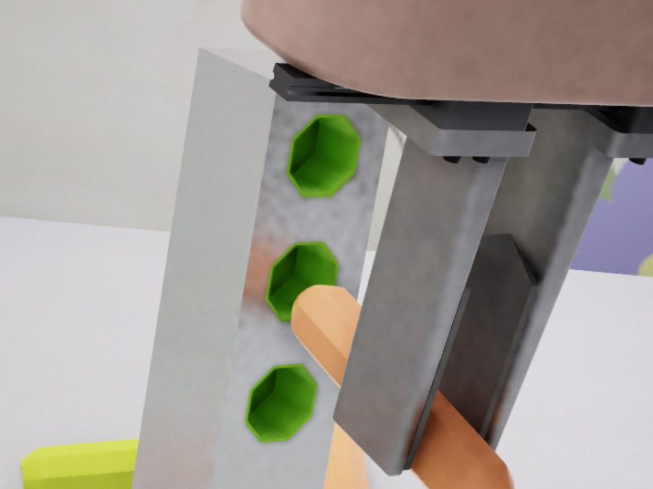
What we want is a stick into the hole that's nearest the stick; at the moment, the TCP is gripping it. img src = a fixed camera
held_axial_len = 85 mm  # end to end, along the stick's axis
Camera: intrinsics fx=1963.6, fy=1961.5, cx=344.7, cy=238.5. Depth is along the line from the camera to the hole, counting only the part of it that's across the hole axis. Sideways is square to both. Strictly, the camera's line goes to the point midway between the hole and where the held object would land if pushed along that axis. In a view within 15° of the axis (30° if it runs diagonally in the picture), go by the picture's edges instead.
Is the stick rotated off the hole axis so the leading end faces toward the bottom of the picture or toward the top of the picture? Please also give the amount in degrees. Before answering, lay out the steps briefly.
Leading end at (310,302)
50 mm back along its center line: (414,419)
If it were straight, that would be at (429,372)
The difference has a component of 48.2 px toward the bottom of the picture
At about 4.2 px/mm, that's 48.2 / 4.2 = 11.5 mm
Its back end leans asin(11.5 / 50) = 13° that way, so its leading end points toward the top of the picture
Answer: up, 13 degrees
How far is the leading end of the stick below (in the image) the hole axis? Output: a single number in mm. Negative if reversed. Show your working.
Leading end at (310,302), hole at (302,281)
Gap along the axis ≈ 6.1 mm
Pushed straight in, it lands at (297,294)
Its miss has a component of 13.6 px toward the bottom of the picture
Scale that way ≈ 3.87 px/mm
Offset = 13.6 / 3.87 = 3.5 mm
Answer: 3.5
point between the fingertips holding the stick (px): (411,439)
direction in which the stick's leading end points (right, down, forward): [-0.51, -0.54, 0.67]
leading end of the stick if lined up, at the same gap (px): (315,289)
